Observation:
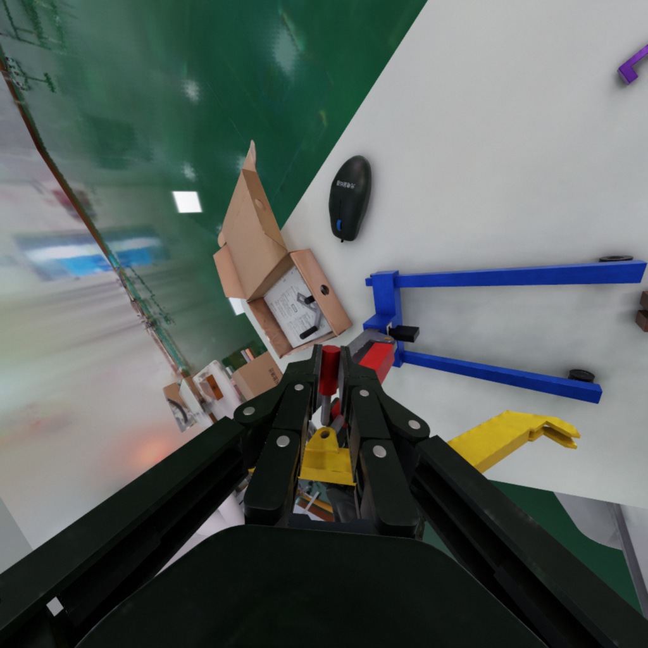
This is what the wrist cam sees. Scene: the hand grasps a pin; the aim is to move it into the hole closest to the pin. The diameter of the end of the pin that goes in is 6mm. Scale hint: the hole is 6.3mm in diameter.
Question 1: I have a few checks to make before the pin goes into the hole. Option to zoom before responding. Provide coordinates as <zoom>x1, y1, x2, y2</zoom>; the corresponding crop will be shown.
<zoom>270, 360, 370, 460</zoom>
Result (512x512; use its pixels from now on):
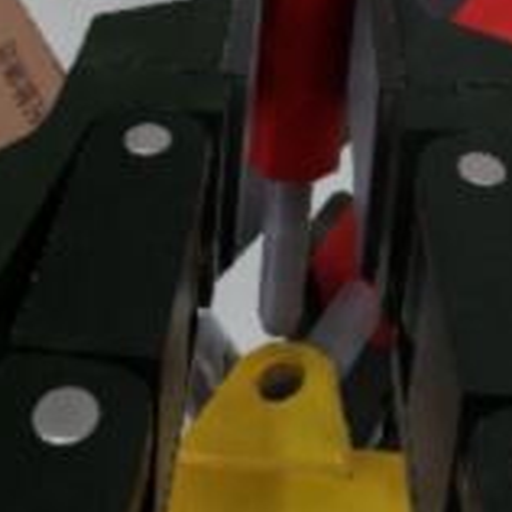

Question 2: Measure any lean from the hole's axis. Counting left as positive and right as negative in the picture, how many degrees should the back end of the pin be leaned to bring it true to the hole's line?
15°

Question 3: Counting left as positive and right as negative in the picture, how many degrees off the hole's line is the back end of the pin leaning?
-15°

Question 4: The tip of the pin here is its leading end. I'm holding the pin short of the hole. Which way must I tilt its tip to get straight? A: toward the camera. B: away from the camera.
B

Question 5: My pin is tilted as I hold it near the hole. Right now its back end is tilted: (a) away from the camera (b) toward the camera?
a

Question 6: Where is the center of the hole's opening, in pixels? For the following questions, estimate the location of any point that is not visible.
(278, 379)

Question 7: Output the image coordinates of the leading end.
(278, 326)

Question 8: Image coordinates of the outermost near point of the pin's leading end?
(282, 340)

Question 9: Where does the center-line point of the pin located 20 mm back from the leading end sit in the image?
(289, 197)

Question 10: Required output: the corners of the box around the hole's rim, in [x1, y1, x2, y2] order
[255, 359, 301, 398]

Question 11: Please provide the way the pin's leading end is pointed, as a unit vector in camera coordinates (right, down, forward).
[-0.07, 0.96, 0.26]

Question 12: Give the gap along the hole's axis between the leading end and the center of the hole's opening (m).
0.012

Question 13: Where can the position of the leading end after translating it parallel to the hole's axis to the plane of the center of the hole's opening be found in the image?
(293, 389)
